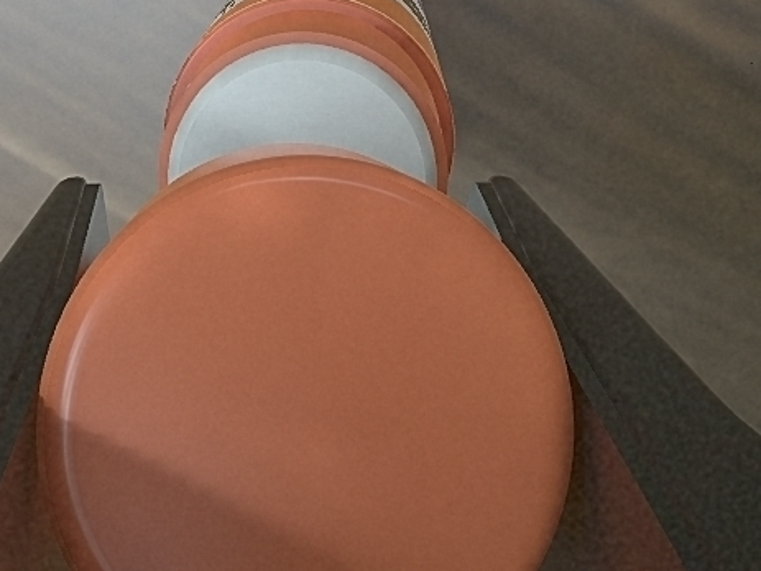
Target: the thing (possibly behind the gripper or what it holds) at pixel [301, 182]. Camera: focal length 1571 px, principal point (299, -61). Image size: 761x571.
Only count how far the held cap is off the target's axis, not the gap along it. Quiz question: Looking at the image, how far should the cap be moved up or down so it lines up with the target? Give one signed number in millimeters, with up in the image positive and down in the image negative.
+4 mm
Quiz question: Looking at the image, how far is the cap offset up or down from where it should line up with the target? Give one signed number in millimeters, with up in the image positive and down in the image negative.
-4 mm
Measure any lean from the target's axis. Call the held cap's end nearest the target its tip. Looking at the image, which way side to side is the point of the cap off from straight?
Left
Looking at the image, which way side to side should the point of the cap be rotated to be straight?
Right
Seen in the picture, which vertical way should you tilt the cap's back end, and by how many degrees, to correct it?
Down, 11°
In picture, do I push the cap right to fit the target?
No
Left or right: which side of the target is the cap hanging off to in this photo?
right
